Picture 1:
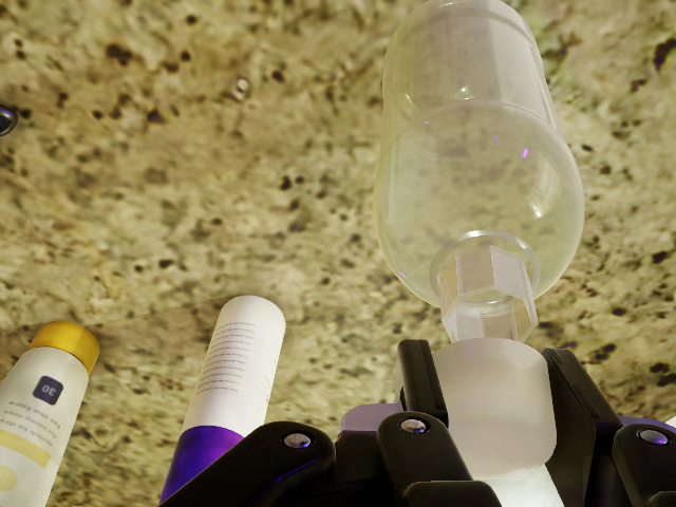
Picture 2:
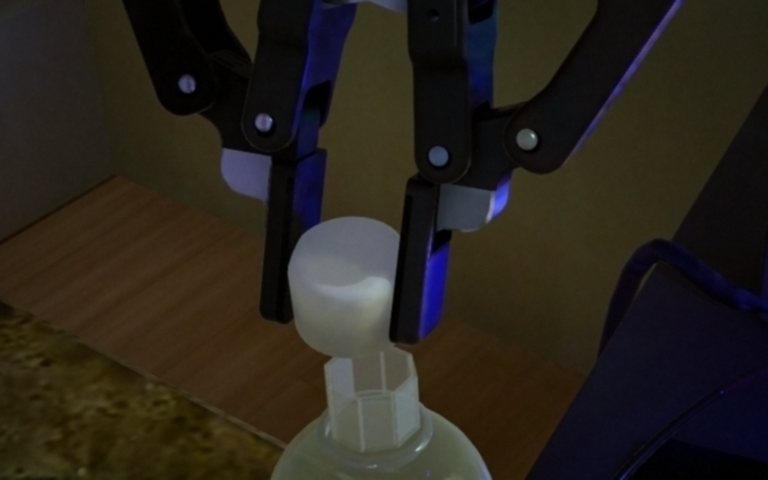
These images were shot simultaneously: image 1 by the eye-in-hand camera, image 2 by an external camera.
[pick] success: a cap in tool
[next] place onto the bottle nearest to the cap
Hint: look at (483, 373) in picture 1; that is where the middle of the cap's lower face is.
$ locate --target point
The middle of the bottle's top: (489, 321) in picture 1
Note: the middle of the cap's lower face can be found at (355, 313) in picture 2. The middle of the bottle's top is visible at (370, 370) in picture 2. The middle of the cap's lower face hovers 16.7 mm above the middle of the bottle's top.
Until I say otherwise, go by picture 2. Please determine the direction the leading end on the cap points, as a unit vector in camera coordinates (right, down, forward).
[0.08, 0.71, 0.70]

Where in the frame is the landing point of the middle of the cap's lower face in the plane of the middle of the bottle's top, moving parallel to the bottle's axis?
(359, 370)

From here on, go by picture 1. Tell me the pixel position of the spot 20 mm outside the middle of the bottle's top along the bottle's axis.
(497, 383)

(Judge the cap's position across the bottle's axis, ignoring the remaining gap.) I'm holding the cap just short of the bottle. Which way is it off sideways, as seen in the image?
Left.

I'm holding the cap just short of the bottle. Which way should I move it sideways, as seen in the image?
Right.

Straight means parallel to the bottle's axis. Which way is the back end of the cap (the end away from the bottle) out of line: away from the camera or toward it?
Away from the camera

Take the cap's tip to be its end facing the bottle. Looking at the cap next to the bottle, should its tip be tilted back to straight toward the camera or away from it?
Its tip should be tilted back away from the camera.

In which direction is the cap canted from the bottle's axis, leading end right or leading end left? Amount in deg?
1.2° right

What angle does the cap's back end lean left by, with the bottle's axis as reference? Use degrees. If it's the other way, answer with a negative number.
1.2

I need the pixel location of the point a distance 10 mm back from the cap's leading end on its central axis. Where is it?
(486, 413)

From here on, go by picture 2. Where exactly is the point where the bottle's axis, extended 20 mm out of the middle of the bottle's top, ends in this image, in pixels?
(366, 301)

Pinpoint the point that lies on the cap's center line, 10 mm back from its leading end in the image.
(350, 283)

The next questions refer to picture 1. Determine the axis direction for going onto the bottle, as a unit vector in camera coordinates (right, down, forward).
[0.08, -0.60, 0.80]

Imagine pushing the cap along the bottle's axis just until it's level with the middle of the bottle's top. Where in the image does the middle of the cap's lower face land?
(478, 322)
